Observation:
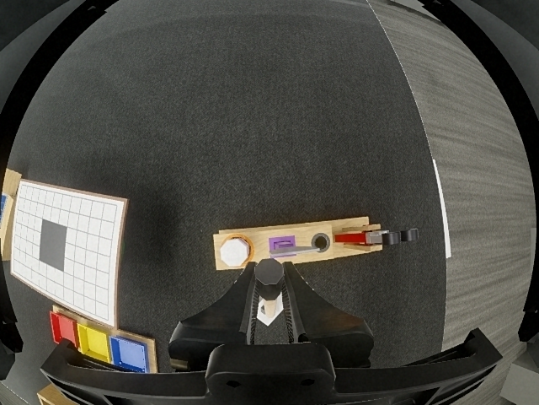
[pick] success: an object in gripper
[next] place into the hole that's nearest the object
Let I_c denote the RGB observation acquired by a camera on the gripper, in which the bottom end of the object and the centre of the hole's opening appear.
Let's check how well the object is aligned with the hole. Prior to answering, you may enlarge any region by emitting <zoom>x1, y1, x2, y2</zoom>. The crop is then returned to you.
<zoom>230, 270, 330, 370</zoom>
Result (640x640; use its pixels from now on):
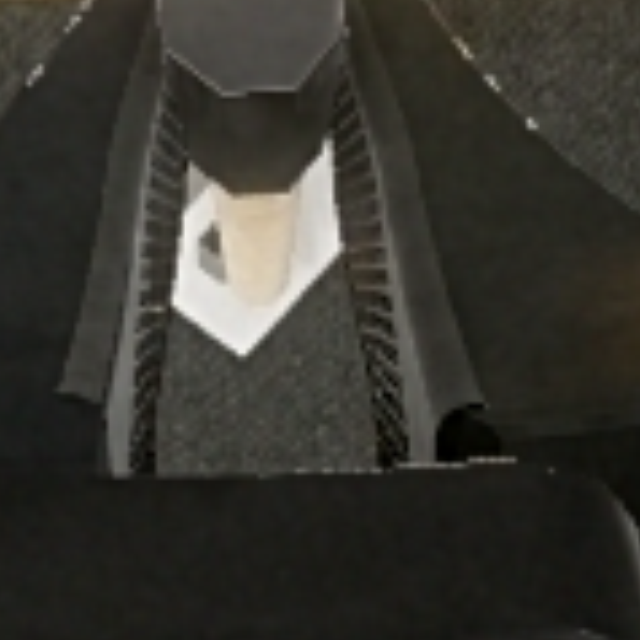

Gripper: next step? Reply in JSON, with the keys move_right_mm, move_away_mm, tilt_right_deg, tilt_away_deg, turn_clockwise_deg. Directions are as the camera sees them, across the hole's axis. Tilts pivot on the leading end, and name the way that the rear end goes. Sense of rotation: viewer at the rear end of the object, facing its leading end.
{"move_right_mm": -4.0, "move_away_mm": -3.6, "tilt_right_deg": 0, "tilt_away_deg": 26, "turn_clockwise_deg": 0}
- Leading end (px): x=258, y=279
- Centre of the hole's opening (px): x=231, y=251
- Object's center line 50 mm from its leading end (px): x=257, y=242
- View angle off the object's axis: 7 degrees
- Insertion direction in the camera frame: [-0.06, 0.13, 0.99]
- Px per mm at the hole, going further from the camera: 5.0

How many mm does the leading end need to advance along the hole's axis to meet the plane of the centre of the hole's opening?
Hard to tell at this size: roughly 3 to 32 mm. A closer look would help.
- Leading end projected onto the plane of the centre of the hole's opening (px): x=255, y=265
